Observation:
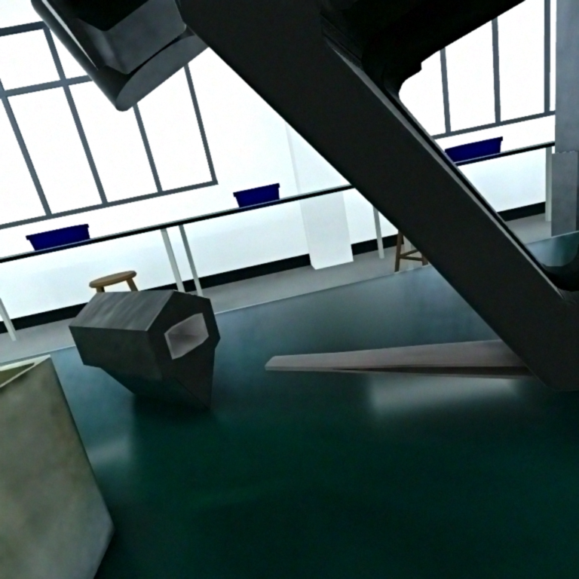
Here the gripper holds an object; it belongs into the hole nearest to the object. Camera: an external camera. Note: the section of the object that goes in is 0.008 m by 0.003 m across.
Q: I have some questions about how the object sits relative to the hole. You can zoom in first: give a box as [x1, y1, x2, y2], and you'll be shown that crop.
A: [100, 220, 390, 510]
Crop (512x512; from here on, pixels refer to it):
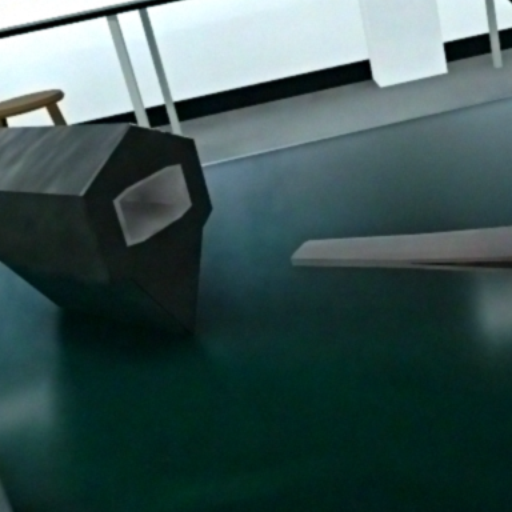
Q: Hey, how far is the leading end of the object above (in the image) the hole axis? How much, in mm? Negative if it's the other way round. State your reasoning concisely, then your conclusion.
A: Leading end at (300, 252), hole at (155, 203)
Gap along the axis ≈ 32.1 mm
Pushed straight in, it lands at (147, 236)
Its miss has a component of 33.4 px toward the bottom of the picture
Scale that way ≈ 5.93 px/mm
Offset = 33.4 / 5.93 = 5.6 mm
So: -5.6
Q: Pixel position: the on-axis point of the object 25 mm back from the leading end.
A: (470, 249)
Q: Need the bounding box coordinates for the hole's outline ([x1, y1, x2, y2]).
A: [117, 165, 188, 244]
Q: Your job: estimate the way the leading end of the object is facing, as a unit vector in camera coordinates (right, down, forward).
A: [-0.85, 0.12, 0.51]
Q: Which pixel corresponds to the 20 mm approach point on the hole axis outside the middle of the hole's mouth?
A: (243, 209)
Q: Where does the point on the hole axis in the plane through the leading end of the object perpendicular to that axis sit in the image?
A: (307, 213)
